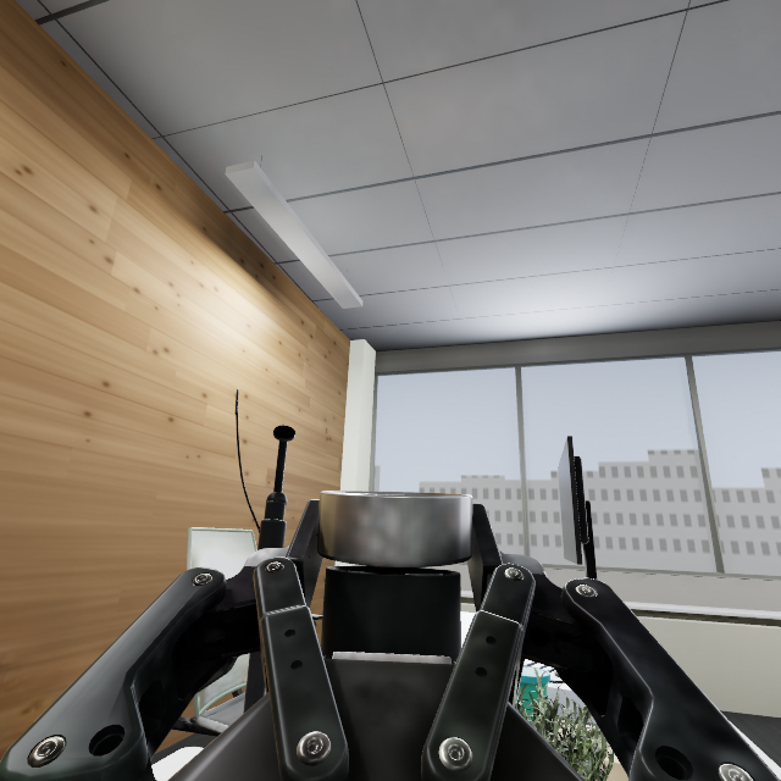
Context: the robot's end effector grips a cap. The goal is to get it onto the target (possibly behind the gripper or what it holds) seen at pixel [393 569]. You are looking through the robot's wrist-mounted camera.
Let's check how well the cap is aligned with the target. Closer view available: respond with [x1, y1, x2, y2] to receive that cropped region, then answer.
[250, 420, 520, 690]
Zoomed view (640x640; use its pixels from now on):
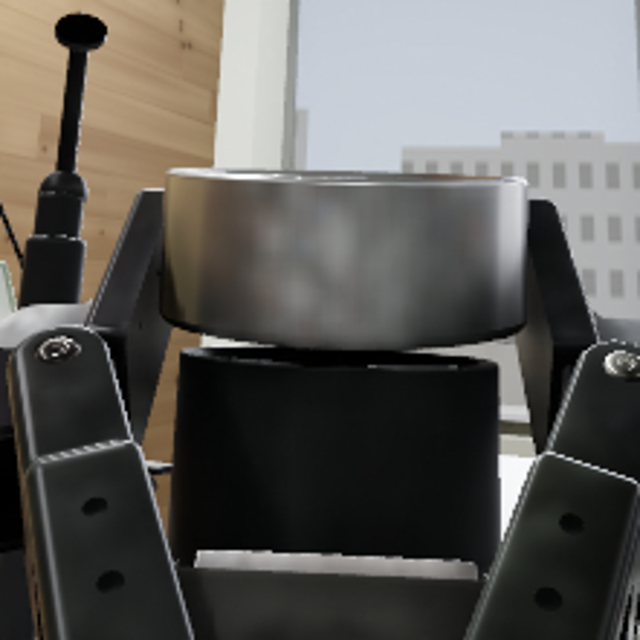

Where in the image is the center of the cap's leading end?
[343, 320]

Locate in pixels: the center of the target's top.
[339, 355]

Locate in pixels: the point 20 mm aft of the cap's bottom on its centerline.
[346, 186]

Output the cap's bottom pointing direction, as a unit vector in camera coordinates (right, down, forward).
[-0.03, 0.98, -0.19]

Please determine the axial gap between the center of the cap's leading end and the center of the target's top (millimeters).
5.2 mm

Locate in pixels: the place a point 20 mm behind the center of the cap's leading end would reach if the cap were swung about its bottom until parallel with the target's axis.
[347, 186]

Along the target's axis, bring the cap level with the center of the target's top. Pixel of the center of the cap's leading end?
[341, 355]

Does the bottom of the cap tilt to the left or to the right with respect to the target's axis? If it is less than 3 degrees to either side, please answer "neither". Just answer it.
neither

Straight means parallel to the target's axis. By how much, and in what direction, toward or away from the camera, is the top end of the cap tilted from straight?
6.5° toward the camera

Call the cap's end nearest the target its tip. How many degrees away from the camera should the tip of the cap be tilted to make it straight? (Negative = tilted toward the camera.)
-6.5°

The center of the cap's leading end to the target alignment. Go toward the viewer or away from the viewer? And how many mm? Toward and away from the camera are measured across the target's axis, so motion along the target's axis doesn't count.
Can't tell exactly from this view: probably between 17.0 mm toward and 13.0 mm away. A closer look or another angle would help.

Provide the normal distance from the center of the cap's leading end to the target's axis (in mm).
0.7 mm
